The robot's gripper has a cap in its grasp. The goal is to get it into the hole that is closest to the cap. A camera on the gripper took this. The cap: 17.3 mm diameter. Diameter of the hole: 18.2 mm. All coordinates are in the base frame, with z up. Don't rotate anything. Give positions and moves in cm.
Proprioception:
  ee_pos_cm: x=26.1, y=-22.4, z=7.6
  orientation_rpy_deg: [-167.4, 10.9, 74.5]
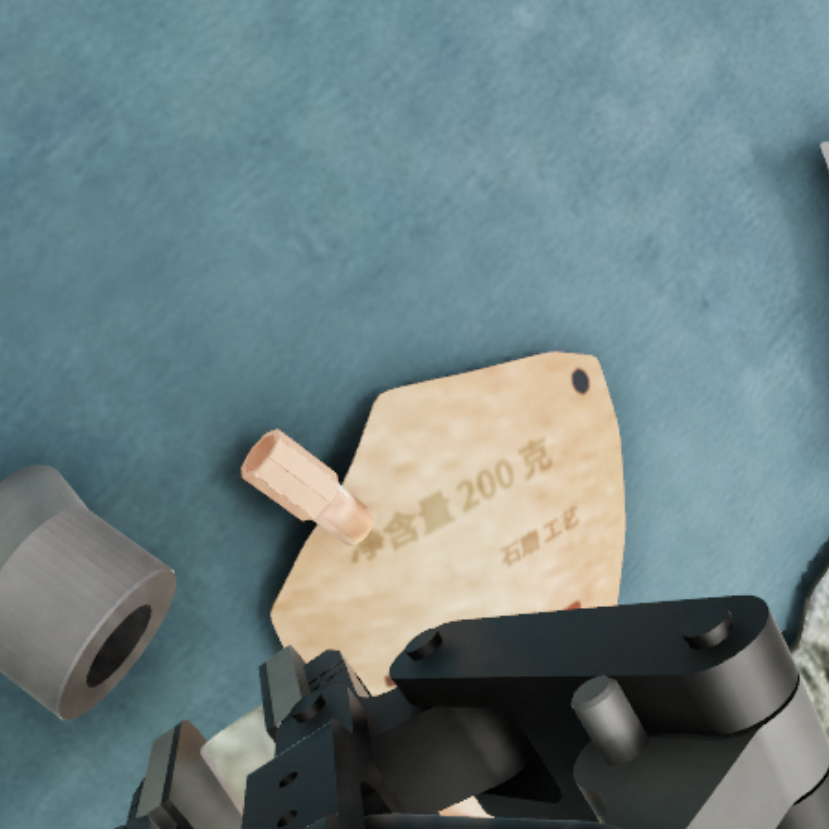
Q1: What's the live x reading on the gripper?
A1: 26.1

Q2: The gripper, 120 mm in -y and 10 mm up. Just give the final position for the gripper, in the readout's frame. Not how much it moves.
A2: x=26.1, y=-34.4, z=8.6

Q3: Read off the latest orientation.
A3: [-167.4, 10.9, 74.5]
